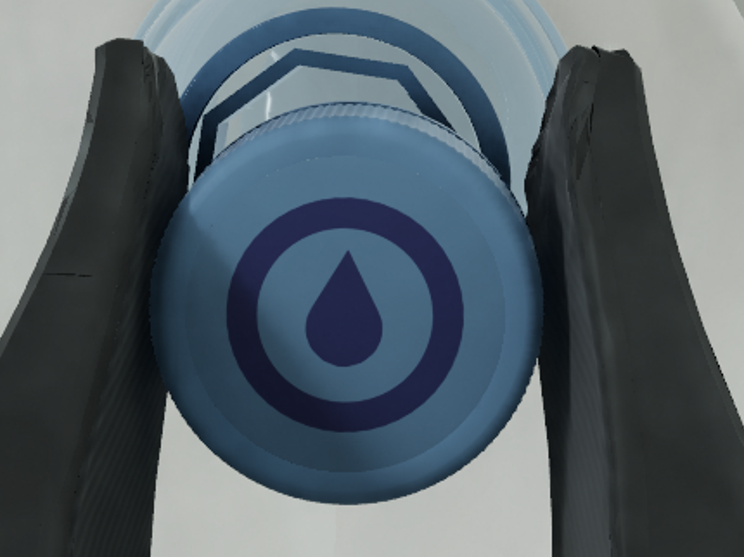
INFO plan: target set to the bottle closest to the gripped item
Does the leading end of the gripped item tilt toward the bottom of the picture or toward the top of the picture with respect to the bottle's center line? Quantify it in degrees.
Up, 3°
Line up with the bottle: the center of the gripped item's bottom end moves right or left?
Left
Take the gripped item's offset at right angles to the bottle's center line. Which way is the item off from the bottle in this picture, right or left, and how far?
Right, 2.0 mm
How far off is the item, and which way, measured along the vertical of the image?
7.6 mm toward the bottom
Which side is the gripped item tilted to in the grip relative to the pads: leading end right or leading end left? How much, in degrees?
0°
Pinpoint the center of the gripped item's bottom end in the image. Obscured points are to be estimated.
(351, 285)
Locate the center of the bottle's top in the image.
(329, 192)
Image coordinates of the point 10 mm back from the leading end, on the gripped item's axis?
(346, 307)
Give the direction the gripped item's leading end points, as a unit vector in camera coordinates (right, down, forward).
[0.04, -0.09, 1.00]
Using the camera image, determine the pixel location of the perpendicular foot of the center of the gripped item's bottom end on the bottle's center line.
(328, 194)
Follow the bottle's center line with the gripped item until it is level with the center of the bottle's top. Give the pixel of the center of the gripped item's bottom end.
(352, 280)
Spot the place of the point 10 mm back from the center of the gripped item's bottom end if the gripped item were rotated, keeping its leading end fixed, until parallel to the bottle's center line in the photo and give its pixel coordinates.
(348, 301)
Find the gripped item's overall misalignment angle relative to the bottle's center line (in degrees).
3°
